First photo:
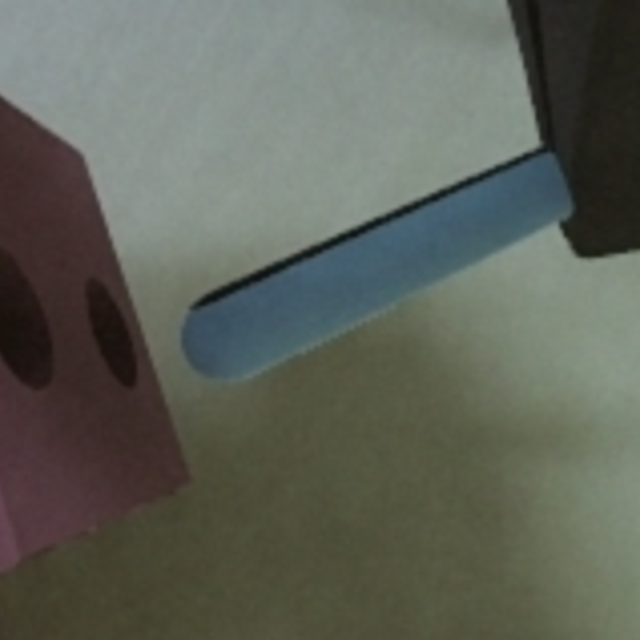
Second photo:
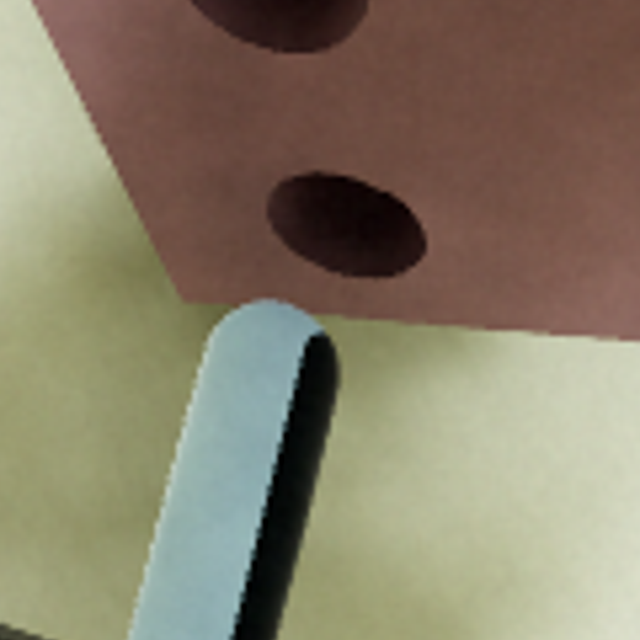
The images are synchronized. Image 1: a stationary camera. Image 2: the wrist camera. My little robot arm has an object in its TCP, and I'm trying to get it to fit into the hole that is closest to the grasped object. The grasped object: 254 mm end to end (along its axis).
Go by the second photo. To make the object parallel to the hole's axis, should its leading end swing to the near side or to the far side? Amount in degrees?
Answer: 9° to the near side

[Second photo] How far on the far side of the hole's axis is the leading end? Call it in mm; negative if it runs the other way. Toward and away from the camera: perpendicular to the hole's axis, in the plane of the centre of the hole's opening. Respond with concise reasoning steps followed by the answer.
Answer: The second photo: leading end at [284, 319], hole at [345, 228]
The first photo: leading end at [187, 355], hole at [112, 333]
Let g be the gap along the axis, d the offset away from the second photo's camera, and s the offset to the right in the second photo
s ≈ -3.5 mm
In the second photo it looks 10.4 mm out along the axis: 0.84 g + 0.55 d + 0.01 s = 10.4
In the first photo it looks 6.6 mm across the axis (down is positive): 0.47 d - 0.88 s = 6.6
Solving: g = 7.5 mm, d = 7.5 mm
So: 7.5

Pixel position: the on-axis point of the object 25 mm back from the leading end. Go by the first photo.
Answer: [347, 283]

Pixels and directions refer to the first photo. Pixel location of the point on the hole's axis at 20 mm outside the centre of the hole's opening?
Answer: [250, 282]

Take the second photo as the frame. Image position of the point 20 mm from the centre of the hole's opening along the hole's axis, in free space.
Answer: [298, 406]

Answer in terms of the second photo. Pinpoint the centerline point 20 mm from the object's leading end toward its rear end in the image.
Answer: [238, 485]

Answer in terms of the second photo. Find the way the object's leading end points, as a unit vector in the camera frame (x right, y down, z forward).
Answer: [0.22, -0.68, 0.69]

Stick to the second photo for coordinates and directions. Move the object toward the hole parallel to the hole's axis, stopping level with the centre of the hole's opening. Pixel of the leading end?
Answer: [302, 257]

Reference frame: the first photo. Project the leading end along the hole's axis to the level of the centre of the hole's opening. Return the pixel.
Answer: [137, 373]

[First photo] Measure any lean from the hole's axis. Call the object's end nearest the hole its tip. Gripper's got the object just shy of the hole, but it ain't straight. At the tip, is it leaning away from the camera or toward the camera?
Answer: Away
